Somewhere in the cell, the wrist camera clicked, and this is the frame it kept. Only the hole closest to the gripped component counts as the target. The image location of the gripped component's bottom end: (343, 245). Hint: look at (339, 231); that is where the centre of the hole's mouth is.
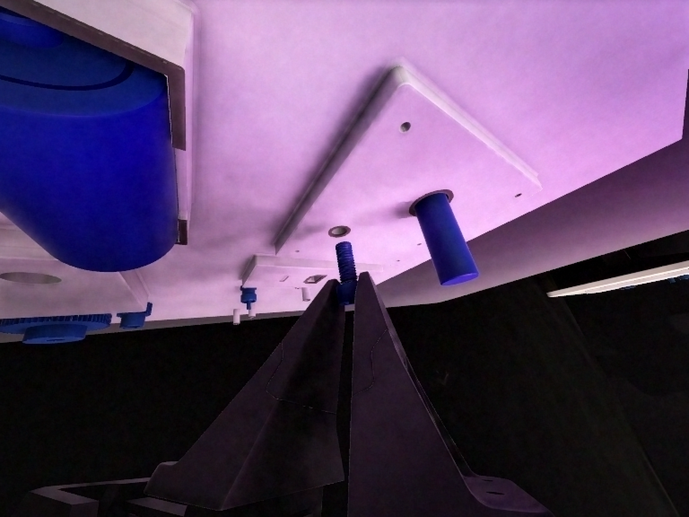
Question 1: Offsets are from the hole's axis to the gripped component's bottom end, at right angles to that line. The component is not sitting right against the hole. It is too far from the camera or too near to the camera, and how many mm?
Too near to the camera, by 9.4 mm.
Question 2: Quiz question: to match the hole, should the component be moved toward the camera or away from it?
Away from it
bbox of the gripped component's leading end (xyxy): [335, 241, 351, 248]
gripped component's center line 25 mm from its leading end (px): (351, 295)
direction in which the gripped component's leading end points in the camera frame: [-0.16, -0.93, 0.34]
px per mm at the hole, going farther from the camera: 0.9
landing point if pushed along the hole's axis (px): (339, 222)
